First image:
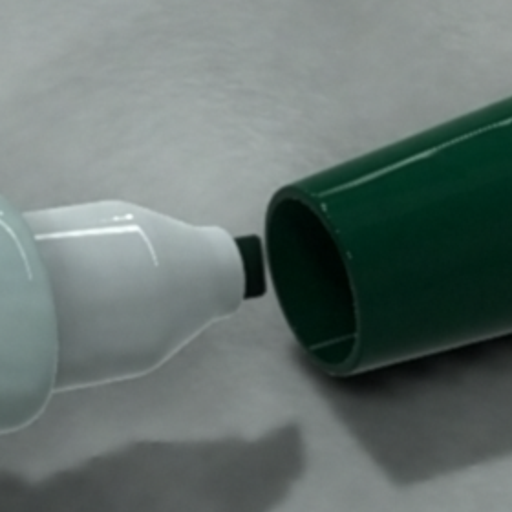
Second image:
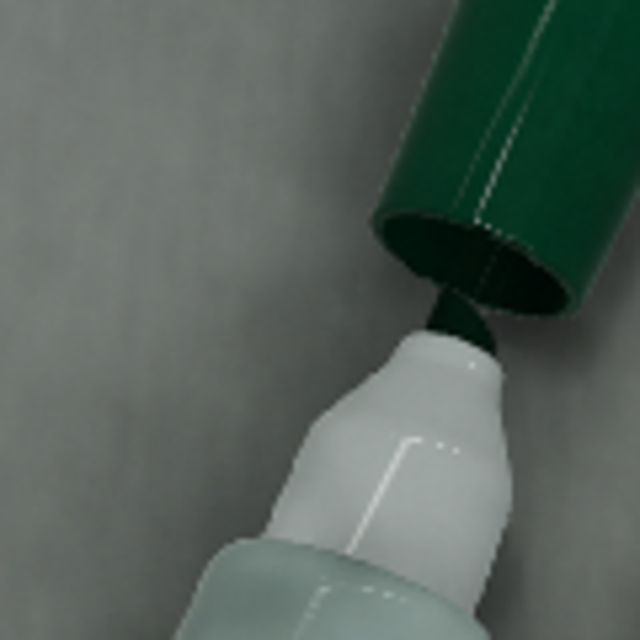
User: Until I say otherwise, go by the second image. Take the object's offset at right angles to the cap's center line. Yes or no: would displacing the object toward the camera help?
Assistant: No
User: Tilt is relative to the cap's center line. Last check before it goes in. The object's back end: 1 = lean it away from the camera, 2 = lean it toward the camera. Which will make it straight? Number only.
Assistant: 1
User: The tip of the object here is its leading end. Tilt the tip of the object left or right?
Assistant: Right
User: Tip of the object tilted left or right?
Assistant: Left
